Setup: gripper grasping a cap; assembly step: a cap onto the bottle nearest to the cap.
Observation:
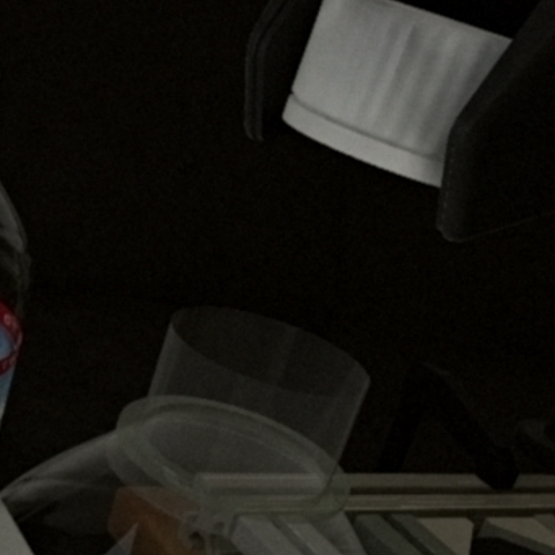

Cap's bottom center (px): (403, 156)
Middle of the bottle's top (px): (235, 448)
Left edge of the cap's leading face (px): (283, 114)
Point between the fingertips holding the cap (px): (351, 136)
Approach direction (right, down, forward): [-0.27, 0.86, 0.43]
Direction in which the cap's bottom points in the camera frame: [-0.28, 0.86, 0.43]
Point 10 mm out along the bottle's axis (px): (261, 375)
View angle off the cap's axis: 83 degrees
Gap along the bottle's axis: 0.0383 m
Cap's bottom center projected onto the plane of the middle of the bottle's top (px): (290, 454)
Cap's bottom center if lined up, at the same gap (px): (344, 142)
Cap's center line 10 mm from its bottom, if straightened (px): (438, 65)

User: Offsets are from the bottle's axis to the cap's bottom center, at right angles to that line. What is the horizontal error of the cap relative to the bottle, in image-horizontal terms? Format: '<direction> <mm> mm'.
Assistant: right 6.6 mm

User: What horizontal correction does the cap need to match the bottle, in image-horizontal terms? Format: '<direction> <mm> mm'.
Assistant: left 6.6 mm

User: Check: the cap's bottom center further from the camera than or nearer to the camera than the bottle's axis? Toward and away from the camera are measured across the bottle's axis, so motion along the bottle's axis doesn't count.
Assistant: Further

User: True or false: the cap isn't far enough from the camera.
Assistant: False

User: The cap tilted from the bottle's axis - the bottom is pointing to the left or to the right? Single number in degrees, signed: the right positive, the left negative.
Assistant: -1

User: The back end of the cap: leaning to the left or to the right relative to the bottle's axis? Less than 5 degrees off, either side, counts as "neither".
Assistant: neither
